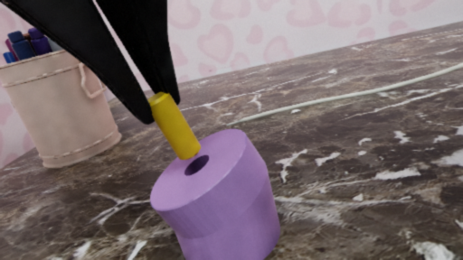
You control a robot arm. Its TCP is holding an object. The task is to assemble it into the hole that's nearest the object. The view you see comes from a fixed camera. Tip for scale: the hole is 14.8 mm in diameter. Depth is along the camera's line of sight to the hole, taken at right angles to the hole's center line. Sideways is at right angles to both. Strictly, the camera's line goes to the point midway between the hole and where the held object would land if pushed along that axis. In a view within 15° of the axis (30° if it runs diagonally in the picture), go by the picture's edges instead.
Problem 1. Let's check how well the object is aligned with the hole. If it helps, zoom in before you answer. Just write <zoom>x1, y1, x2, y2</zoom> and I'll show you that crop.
<zoom>150, 70, 260, 180</zoom>
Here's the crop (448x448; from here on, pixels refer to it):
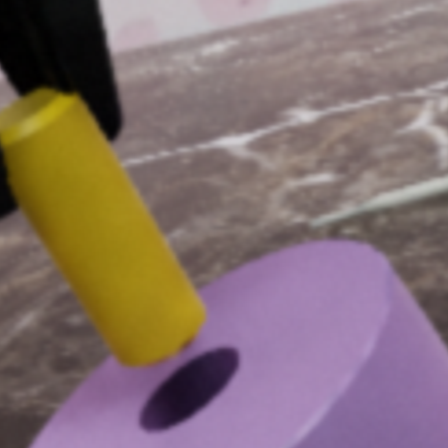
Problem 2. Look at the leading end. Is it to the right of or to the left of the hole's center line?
Right
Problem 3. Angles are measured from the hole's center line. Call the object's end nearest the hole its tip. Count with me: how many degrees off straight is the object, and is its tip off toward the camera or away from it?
5 degrees, away from the camera.
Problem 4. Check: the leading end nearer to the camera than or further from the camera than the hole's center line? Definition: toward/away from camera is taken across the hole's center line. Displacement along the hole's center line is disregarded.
Nearer
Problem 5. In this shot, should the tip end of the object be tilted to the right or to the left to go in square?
It should be tilted to the right.
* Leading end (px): (165, 340)
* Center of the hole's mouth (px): (189, 388)
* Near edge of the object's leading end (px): (179, 358)
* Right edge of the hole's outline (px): (237, 350)
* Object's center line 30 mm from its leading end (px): (33, 124)
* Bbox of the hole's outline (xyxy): [139, 347, 240, 431]
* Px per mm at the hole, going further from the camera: 3.1
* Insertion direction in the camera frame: [0.53, 0.77, 0.36]
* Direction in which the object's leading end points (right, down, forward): [0.42, 0.80, 0.42]
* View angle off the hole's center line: 68°
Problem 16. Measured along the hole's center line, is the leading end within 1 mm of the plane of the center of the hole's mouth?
No
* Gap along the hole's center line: 8.2 mm
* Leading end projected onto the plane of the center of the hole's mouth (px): (205, 392)
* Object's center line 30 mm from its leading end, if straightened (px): (6, 135)
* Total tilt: 8°
